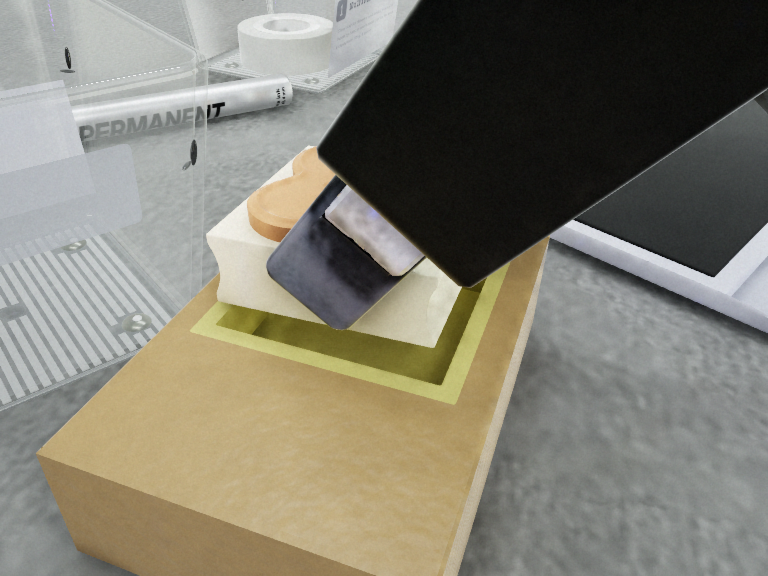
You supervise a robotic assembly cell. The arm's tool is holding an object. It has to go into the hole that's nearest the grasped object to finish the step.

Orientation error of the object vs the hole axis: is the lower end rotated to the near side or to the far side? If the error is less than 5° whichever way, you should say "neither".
neither
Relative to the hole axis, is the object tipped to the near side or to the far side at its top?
far side
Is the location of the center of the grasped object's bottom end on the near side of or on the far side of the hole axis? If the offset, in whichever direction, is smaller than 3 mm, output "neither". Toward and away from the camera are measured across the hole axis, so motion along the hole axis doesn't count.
far side
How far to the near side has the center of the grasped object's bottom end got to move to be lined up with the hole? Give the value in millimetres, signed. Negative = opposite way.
+6.6
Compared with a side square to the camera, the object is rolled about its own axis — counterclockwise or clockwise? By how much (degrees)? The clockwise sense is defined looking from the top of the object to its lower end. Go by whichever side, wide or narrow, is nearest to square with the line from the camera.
clockwise, 22°
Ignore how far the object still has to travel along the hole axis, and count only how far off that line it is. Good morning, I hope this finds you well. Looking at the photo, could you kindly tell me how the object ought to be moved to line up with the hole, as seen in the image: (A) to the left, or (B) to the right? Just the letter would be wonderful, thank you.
B
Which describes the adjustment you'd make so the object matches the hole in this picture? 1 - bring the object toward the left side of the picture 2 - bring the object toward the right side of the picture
2
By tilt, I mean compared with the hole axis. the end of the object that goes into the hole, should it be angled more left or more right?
left
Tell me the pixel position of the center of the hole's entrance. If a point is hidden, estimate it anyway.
(367, 286)
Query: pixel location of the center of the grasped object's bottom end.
(362, 264)
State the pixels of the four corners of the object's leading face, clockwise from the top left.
(311, 203), (487, 232), (434, 349), (217, 302)
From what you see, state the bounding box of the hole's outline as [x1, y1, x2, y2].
[214, 215, 497, 386]
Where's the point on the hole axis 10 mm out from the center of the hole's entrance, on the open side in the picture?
(368, 251)
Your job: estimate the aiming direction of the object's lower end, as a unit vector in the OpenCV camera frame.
[0.00, 0.83, 0.56]
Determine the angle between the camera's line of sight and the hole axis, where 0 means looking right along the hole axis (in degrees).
54°
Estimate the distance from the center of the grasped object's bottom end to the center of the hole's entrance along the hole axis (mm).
1.9 mm
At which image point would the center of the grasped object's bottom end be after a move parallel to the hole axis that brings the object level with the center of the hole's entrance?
(362, 270)
